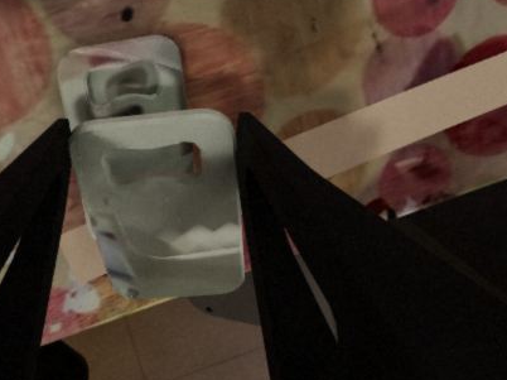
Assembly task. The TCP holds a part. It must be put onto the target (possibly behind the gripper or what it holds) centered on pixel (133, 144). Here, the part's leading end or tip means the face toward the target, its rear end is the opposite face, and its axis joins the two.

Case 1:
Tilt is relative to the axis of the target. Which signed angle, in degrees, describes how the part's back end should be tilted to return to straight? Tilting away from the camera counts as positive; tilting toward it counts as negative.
-16°
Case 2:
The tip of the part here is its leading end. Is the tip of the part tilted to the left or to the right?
The tip is tilted to the right.
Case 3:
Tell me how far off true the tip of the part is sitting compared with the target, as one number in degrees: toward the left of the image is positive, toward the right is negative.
-13°
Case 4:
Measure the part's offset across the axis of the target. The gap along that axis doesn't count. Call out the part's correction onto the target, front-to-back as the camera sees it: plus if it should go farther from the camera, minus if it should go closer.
-11.3 mm
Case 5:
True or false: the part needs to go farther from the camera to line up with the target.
False
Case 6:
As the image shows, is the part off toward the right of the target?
Yes
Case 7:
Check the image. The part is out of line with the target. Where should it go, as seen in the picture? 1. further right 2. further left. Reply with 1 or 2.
2
